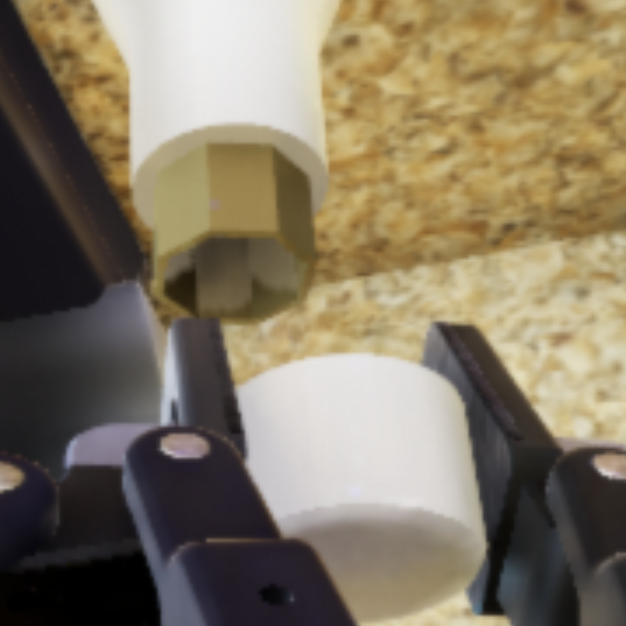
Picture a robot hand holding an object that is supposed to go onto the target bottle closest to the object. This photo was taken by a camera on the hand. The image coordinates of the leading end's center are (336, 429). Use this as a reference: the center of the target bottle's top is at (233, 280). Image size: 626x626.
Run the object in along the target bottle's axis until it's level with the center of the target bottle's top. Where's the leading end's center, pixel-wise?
(315, 212)

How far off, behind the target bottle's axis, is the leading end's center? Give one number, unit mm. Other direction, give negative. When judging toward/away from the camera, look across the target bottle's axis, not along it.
-14.2

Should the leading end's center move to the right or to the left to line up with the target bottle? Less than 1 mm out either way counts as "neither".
left

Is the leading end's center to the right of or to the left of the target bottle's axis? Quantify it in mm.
right, 12.3 mm

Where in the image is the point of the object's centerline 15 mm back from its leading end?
(348, 536)

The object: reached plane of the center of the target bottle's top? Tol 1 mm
no

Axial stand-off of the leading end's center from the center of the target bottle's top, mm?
34.8 mm

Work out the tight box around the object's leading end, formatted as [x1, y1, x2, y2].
[212, 354, 465, 493]

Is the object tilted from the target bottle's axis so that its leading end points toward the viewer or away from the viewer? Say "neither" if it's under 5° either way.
neither

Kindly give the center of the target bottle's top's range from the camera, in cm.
18.6 cm
